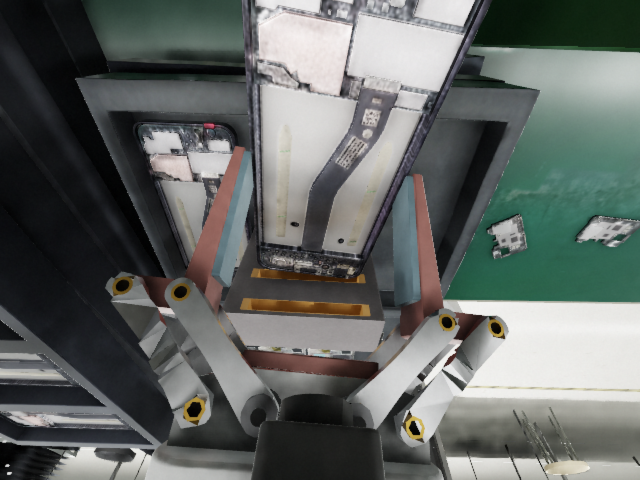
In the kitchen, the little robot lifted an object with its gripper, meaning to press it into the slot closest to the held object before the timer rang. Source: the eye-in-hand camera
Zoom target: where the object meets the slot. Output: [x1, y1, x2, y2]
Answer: [140, 0, 530, 390]
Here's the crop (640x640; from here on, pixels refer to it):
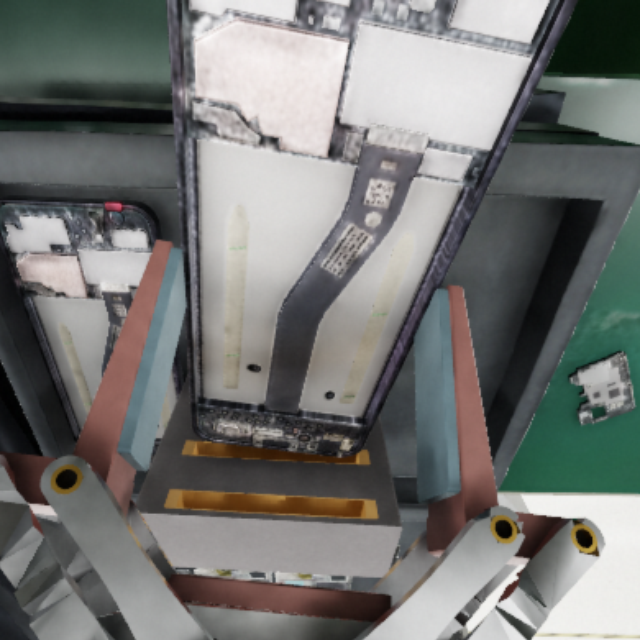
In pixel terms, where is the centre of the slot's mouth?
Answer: [276, 452]
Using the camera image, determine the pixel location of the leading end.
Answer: [276, 444]
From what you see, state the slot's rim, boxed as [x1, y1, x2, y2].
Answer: [192, 441, 359, 464]
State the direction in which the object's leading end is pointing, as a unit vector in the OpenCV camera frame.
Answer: [-0.15, 0.65, 0.75]
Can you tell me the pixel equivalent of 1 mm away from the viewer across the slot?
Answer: 1.5
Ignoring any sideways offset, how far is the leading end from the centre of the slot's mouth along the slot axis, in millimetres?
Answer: 6 mm
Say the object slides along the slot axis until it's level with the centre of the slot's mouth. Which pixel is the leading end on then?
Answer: [276, 452]
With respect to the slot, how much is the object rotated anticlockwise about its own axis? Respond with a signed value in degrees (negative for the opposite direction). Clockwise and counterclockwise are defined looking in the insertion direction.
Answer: 0
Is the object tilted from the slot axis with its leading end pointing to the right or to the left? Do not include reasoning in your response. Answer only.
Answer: left
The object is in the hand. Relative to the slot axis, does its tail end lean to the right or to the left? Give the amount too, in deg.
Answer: right, 6°
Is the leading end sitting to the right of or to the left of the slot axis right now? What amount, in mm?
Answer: 0 mm
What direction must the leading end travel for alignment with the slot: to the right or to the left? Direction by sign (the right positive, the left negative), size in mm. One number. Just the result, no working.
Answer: 0
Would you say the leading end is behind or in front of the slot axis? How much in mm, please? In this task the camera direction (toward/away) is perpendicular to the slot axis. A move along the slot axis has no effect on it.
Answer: 0 mm
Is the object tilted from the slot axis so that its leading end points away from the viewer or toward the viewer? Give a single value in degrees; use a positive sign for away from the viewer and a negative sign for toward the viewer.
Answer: 12
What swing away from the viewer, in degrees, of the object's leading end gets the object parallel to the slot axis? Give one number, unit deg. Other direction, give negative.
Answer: -12
